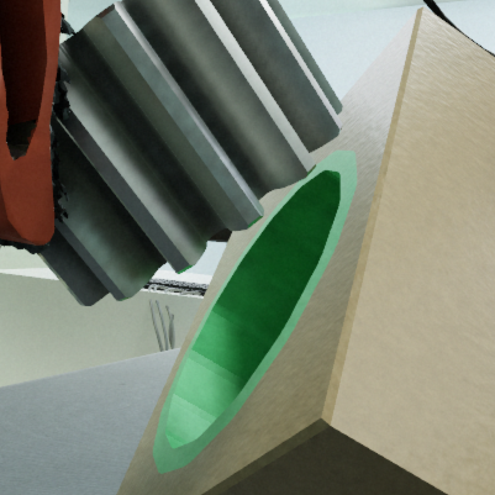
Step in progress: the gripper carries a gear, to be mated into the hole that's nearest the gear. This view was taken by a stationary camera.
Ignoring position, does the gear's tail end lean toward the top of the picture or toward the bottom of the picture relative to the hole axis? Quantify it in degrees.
Up, 21°
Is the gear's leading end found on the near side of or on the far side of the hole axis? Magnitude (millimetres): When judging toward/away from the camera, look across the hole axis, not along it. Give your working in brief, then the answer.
Leading end at [205, 197], hole at [248, 301]
Gap along the axis ≈ 13.3 mm
Pushed straight in, it lands at [289, 250]
Its miss has a component of 7.7 px to the near side
Scale that way ≈ 1.62 px/mm
Offset = 7.7 / 1.62 = 4.8 mm
Answer: Near side, 4.8 mm
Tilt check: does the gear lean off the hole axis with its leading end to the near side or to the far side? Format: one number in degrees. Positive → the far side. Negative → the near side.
+11
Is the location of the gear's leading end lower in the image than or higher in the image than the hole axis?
Higher
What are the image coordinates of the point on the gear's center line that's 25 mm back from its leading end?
[87, 34]
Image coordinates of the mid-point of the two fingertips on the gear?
[143, 116]
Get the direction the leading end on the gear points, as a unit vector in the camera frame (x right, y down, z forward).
[0.55, 0.77, 0.31]
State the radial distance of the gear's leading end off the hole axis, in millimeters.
10.1 mm
